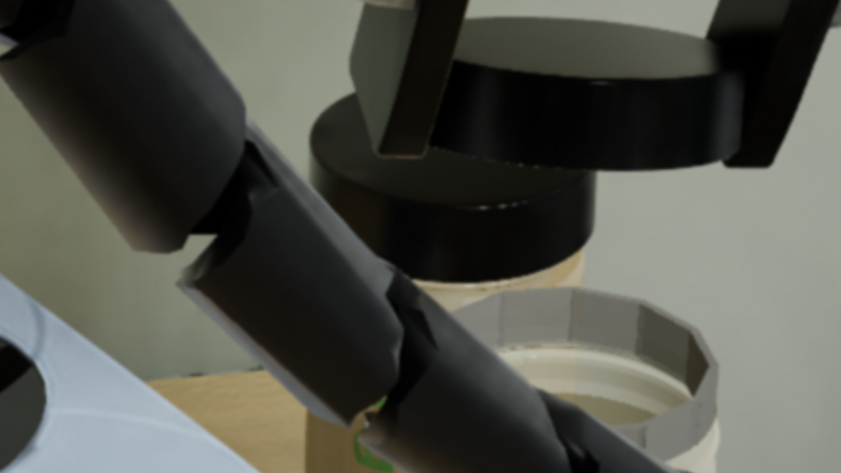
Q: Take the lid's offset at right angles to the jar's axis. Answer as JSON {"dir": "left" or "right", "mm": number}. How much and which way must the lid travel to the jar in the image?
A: {"dir": "right", "mm": 3}

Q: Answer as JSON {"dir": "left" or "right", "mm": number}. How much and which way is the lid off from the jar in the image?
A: {"dir": "left", "mm": 3}

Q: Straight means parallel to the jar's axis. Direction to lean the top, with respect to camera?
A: Toward the camera.

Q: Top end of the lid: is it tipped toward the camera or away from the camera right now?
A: away

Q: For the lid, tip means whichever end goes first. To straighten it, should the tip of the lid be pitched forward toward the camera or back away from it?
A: The tip should be pitched back away from the camera.
